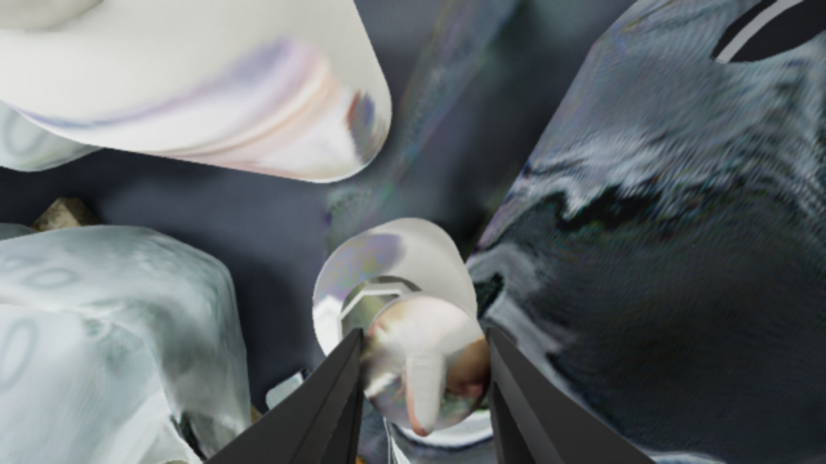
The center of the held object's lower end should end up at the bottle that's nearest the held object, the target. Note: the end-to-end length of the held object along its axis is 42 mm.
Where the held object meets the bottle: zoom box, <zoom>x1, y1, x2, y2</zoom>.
<zoom>240, 124, 580, 464</zoom>
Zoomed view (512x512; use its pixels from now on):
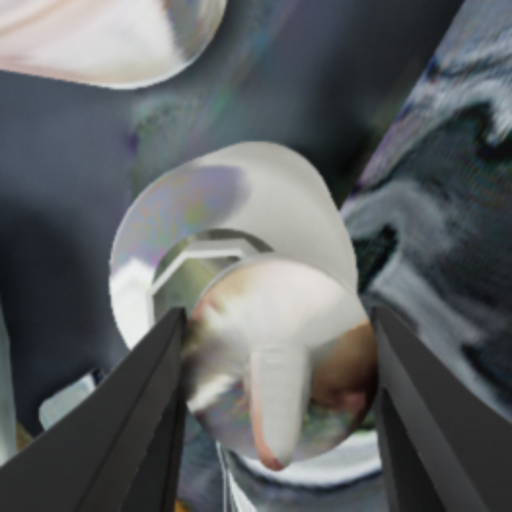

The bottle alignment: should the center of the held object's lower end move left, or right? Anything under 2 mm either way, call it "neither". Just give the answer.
left

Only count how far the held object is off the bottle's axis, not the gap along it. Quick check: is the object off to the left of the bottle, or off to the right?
It's off to the right.

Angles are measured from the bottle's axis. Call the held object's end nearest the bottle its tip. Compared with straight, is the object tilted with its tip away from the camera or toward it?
It's tilted with its tip away from the camera.

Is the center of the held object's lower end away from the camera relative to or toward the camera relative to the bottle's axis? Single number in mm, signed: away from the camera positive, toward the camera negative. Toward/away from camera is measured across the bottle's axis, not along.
0.3
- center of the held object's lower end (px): [279, 339]
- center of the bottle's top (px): [216, 318]
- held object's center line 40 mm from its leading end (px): [275, 450]
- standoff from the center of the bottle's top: 2.8 mm
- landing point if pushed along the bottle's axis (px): [279, 334]
